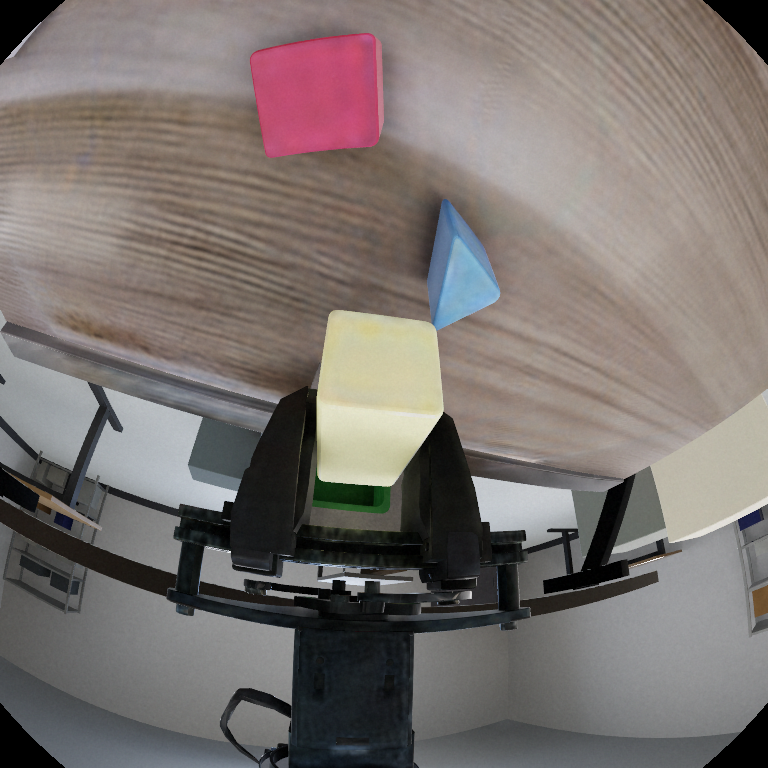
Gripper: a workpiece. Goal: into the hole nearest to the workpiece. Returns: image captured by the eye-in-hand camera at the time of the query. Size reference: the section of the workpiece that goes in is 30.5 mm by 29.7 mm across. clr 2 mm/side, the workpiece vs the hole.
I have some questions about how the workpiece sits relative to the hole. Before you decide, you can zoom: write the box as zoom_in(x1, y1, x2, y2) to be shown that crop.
zoom_in(140, 270, 430, 560)
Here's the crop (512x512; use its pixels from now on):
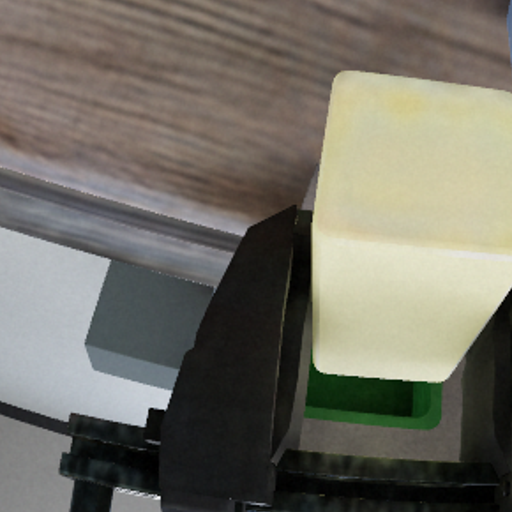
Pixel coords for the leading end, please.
[384, 314]
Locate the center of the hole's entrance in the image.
[366, 348]
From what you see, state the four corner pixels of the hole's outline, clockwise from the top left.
[309, 281], [433, 296], [430, 419], [292, 404]
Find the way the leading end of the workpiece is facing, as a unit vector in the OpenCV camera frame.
[-0.17, 0.52, 0.83]
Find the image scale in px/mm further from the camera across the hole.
3.6
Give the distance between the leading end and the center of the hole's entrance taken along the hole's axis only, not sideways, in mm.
21.6 mm
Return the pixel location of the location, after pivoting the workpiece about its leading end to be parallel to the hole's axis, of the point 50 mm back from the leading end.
[424, 174]
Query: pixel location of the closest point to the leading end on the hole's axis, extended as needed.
[375, 312]
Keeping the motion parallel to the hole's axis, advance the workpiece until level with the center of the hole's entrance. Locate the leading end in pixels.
[374, 351]
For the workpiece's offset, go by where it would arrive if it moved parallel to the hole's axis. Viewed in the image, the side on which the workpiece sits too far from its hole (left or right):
Right
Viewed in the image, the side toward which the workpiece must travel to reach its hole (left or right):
Left
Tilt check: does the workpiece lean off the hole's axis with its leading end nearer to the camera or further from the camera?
further
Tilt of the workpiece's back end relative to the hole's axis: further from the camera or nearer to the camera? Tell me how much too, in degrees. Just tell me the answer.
nearer, 4 deg
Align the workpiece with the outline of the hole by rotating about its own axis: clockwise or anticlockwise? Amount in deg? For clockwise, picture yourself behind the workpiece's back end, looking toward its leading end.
clockwise, 1 deg
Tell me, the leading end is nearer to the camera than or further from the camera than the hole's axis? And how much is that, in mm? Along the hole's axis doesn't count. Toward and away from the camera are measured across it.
nearer, 0.1 mm
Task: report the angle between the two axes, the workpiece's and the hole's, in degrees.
4 deg
